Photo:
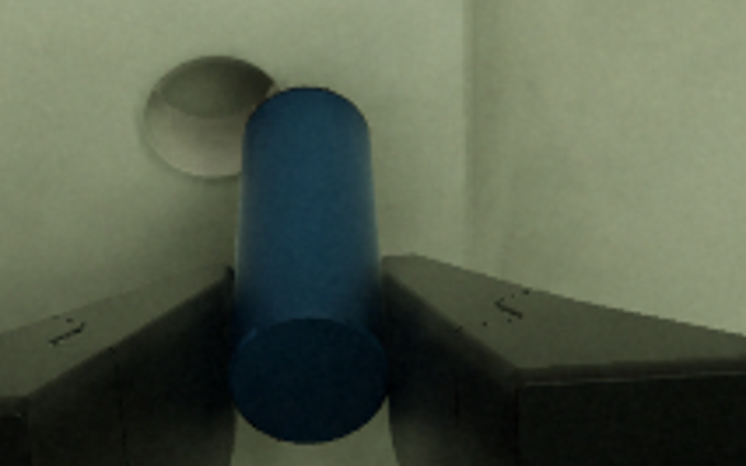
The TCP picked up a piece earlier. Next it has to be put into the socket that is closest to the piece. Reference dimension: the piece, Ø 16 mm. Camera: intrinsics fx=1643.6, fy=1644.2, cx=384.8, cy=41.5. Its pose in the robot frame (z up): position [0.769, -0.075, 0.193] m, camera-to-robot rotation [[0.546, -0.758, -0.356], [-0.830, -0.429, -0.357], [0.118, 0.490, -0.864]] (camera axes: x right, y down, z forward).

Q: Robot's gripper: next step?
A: Tilt the piece's tail end 4 degrees to the right and 5 degrees further from the camera, pivoting on its leading end. Move the piece 10.9 mm to the left and 4.0 mm nearer to the camera. Then slide it straight in.
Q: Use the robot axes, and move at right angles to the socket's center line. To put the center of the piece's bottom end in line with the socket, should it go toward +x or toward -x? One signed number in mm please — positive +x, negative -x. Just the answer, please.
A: -3.1
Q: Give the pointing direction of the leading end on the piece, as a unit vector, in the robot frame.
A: [-0.03, -0.10, -0.99]
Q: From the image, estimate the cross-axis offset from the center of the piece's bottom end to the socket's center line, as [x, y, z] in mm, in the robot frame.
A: [-3.1, 11.2, 0.0]
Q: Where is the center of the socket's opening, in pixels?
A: [215, 117]
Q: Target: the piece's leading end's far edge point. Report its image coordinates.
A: [311, 197]
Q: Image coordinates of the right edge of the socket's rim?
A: [285, 110]
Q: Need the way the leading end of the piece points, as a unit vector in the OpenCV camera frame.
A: [-0.05, -0.42, 0.91]
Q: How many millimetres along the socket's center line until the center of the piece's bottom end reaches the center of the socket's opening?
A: 1.3 mm
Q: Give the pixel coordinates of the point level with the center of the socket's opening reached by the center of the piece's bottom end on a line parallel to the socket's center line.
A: [306, 136]
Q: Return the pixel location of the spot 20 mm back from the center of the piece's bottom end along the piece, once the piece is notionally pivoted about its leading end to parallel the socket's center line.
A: [320, 236]
